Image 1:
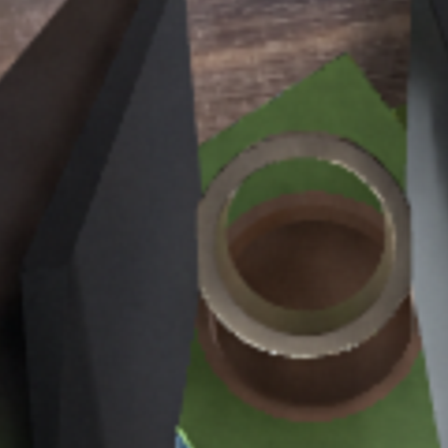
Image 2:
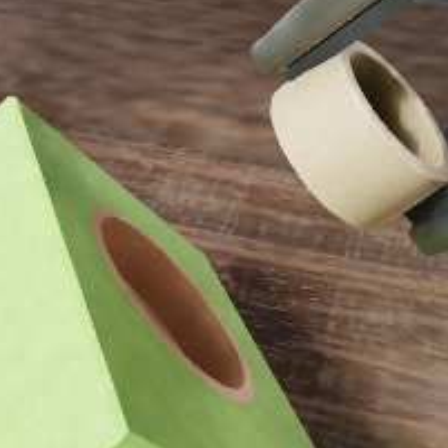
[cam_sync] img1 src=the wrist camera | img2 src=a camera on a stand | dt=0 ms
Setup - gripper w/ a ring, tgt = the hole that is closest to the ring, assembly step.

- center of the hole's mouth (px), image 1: x=311, y=303
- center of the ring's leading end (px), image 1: x=306, y=232
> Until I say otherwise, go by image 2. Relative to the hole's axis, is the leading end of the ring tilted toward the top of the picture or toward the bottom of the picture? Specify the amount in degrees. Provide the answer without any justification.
up, 5°
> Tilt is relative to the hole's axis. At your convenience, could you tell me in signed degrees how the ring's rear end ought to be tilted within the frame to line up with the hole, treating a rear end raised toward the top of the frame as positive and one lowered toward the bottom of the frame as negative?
+5°
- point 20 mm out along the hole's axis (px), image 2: x=295, y=188
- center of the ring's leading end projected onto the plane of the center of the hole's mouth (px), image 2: x=175, y=295
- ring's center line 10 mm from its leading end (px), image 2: x=391, y=111
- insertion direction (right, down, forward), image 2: [-0.74, 0.67, 0.02]
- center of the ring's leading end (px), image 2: x=327, y=157
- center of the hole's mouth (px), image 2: x=173, y=298
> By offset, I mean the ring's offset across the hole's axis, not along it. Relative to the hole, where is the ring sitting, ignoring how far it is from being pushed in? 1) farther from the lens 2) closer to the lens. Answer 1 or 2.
1
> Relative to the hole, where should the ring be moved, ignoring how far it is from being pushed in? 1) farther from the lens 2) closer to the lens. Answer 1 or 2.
2
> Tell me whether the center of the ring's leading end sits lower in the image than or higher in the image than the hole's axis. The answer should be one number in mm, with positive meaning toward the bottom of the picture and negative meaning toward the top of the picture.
-0.1
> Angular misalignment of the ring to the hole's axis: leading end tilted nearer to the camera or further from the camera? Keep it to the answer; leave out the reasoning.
further
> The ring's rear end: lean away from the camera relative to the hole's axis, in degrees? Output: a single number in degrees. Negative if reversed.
-23
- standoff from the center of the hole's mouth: 25.4 mm
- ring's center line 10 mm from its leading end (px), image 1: x=304, y=245
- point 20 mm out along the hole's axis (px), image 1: x=305, y=261
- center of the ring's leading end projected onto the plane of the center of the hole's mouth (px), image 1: x=313, y=290
